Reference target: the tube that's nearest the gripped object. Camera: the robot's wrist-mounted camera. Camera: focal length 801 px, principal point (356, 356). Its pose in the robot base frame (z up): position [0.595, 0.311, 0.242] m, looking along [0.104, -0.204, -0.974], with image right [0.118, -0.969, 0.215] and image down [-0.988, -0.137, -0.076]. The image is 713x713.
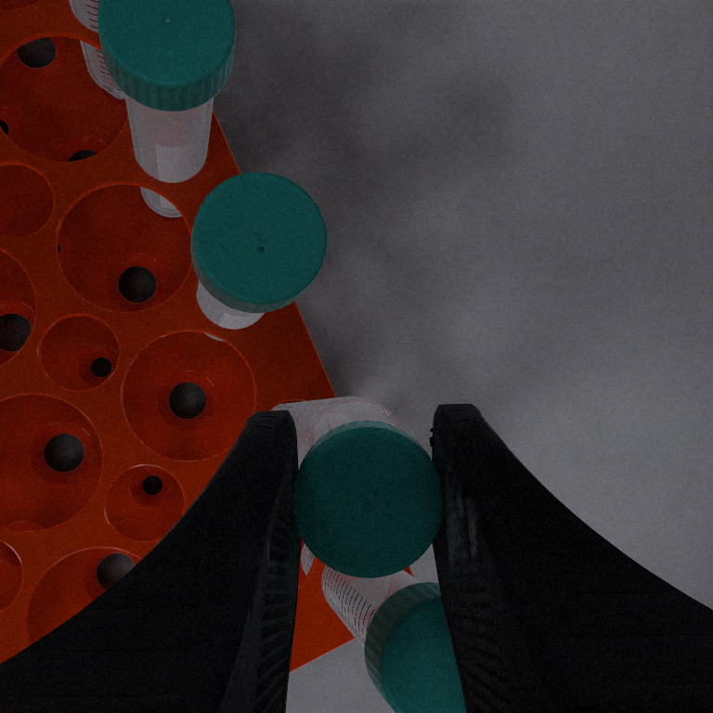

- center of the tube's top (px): (354, 449)
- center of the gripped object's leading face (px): (366, 491)
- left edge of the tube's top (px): (301, 449)
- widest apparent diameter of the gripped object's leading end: 143 px
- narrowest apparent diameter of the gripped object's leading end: 142 px
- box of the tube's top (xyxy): [301, 395, 405, 502]
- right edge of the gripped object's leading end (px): (438, 492)
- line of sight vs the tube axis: 12.4°
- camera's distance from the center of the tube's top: 12.7 cm
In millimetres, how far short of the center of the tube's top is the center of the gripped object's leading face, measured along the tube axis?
Hard to tell when looking along the axis: roughly 0 to 9 mm. A side view would settle it.
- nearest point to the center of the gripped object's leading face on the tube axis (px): (361, 450)
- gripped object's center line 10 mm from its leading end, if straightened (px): (383, 497)
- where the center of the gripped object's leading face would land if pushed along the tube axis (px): (359, 488)
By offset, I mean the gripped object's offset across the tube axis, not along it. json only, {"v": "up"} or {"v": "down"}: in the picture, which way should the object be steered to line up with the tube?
{"v": "up"}
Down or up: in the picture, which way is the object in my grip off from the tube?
down
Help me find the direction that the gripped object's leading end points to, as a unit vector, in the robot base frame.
[0.09, -0.20, -0.98]
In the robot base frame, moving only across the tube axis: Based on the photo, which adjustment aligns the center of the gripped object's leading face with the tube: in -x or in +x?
+x
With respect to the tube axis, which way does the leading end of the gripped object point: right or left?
right
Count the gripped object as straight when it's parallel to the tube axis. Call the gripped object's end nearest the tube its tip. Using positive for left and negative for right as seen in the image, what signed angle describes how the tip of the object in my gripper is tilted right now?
-11.8°
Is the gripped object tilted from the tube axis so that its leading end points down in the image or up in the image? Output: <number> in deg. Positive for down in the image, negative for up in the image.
-3.7
